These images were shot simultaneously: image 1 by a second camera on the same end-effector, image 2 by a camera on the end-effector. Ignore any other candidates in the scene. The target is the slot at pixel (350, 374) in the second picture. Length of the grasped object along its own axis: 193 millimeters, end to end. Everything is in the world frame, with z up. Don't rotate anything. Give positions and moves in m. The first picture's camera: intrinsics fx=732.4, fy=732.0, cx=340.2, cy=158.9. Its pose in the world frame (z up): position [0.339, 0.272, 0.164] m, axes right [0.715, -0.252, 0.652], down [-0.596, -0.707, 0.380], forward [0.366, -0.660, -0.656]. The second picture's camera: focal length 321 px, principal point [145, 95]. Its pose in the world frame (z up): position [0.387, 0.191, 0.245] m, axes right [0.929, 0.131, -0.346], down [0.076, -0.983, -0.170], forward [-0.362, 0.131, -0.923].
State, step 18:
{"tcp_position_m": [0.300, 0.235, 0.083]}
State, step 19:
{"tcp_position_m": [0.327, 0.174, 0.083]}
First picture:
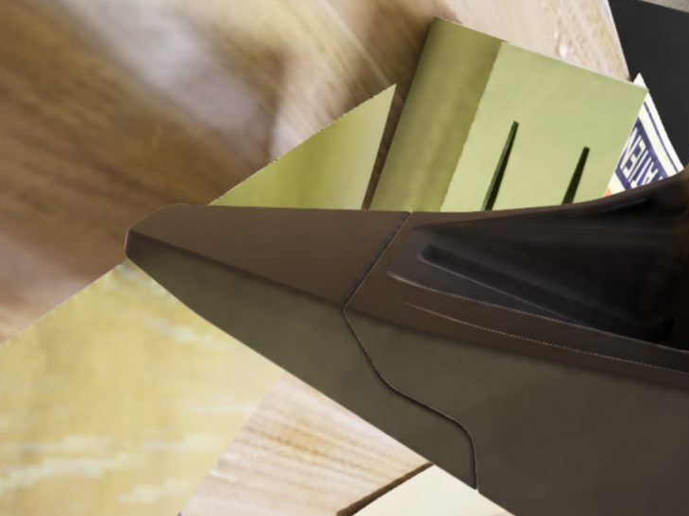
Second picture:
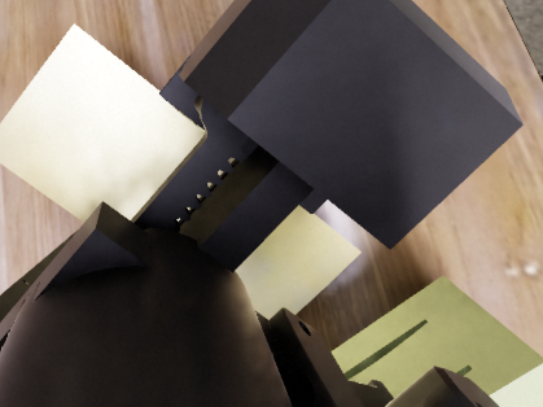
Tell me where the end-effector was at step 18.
[0.300, 0.235, 0.083]
